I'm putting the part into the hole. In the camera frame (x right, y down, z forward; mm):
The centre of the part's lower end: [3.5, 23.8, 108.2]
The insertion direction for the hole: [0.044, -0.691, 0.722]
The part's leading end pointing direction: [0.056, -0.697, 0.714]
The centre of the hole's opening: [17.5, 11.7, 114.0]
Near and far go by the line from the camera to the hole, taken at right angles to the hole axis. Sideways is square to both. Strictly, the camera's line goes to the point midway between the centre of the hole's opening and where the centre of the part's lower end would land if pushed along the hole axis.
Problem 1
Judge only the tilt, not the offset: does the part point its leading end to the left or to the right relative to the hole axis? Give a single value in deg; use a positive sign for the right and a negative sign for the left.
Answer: +1
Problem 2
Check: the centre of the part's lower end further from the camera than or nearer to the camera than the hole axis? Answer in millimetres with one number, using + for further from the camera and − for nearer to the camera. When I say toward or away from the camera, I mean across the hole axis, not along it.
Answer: +3.5
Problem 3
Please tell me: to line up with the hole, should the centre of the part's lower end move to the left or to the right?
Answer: right
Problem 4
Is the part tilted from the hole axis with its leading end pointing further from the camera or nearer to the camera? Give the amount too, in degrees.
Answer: 0°
